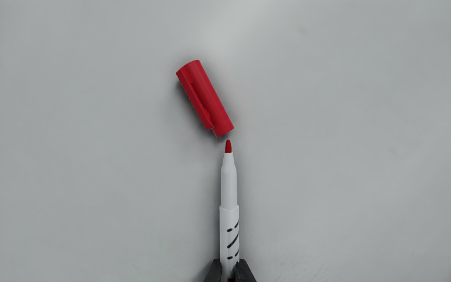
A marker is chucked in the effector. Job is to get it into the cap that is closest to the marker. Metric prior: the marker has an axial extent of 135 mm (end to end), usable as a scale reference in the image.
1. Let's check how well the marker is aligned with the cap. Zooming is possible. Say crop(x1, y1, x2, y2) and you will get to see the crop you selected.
crop(190, 100, 290, 200)
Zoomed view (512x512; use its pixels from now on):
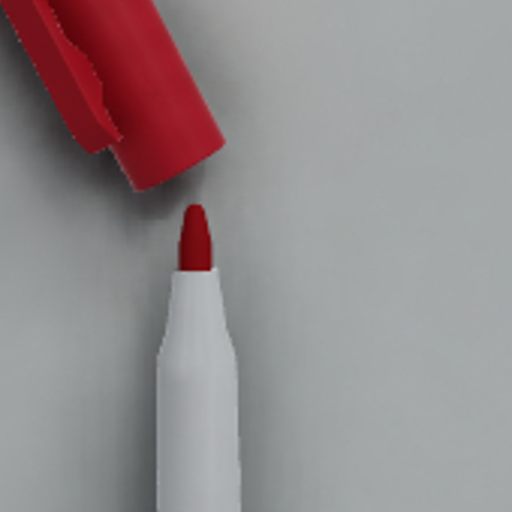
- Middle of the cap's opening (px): [181, 167]
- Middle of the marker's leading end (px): [194, 203]
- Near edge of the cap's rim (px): [183, 171]
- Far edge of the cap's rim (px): [180, 165]
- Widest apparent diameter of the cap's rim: 89 px
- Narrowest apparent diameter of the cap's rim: 7 px
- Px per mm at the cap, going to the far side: 0.7
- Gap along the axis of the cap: 3.2 mm
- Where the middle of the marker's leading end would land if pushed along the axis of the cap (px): [179, 175]
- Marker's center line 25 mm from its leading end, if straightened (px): [312, 417]
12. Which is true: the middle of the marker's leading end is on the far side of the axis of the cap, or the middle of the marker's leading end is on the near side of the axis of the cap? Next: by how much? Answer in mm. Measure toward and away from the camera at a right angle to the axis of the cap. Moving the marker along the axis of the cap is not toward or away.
Can't tell exactly from this view: probably between 17.0 mm to the near side and 1.0 mm to the far side. A closer look or another angle would help.
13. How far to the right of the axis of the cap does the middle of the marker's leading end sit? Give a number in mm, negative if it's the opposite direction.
-0.6
